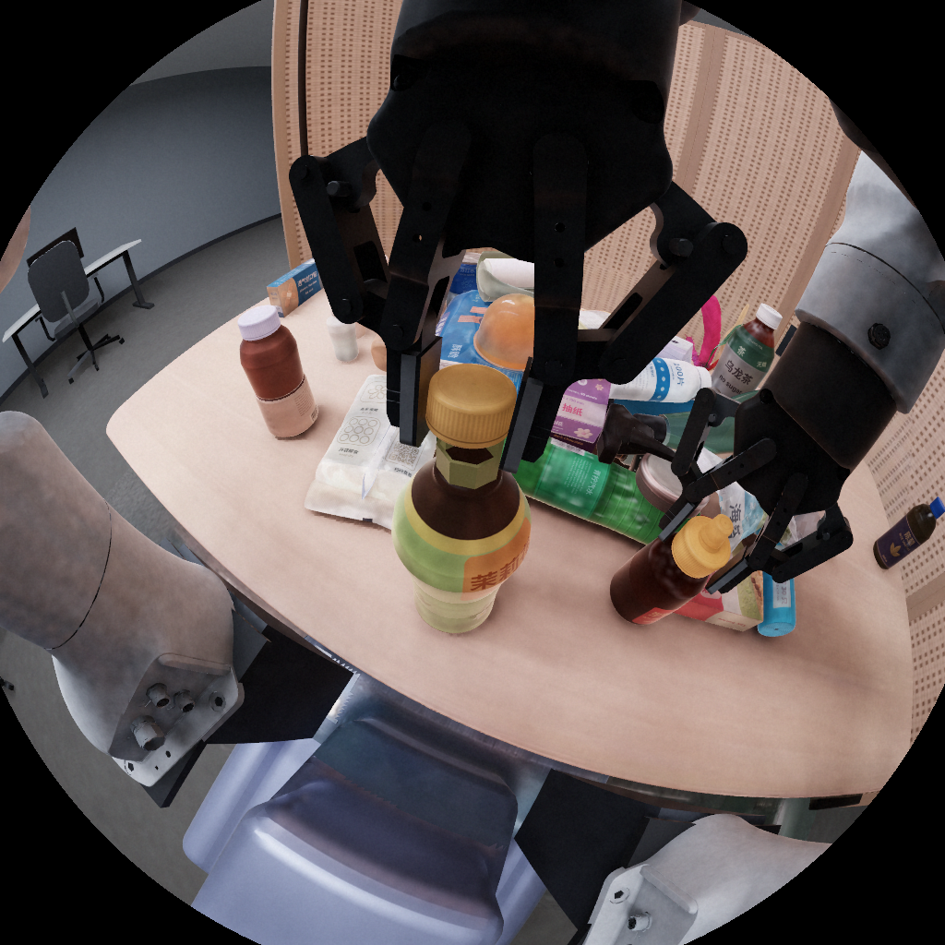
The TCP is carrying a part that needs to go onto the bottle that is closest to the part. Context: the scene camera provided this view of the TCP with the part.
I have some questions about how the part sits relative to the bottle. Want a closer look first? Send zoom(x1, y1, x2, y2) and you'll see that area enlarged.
zoom(380, 350, 520, 490)
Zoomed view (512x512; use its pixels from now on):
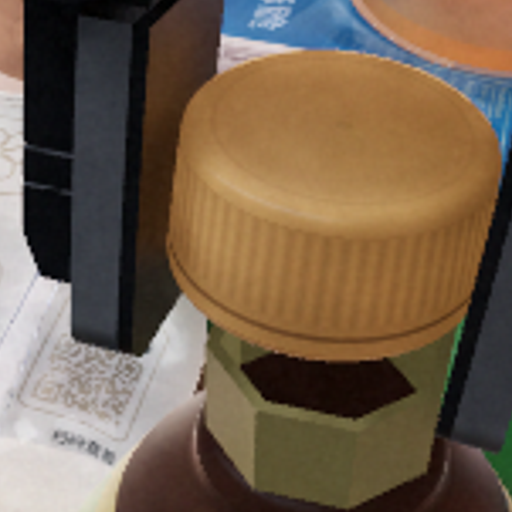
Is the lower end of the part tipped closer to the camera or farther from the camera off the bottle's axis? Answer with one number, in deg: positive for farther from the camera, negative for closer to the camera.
-4
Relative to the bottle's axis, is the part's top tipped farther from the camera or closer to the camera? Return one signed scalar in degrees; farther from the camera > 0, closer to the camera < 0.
4
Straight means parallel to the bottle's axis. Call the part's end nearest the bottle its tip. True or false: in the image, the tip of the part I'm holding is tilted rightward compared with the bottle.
False
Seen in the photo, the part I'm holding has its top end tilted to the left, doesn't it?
No
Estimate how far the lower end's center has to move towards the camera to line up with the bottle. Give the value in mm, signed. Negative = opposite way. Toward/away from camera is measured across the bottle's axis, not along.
3.5
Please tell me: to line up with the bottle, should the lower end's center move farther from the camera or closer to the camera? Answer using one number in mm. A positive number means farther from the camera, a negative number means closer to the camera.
-3.5
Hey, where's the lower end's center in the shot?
[324, 258]
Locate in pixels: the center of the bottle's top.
[333, 332]
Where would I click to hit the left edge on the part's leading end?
[168, 240]
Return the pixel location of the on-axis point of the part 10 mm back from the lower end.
[335, 179]
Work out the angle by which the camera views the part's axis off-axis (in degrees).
51
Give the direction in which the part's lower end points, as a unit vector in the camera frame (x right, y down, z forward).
[-0.11, 0.67, 0.74]
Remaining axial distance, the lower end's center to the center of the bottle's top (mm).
7.0 mm
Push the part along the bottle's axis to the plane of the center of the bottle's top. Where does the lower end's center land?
[320, 307]
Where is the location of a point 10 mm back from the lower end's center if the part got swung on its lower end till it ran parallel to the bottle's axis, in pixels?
[331, 183]
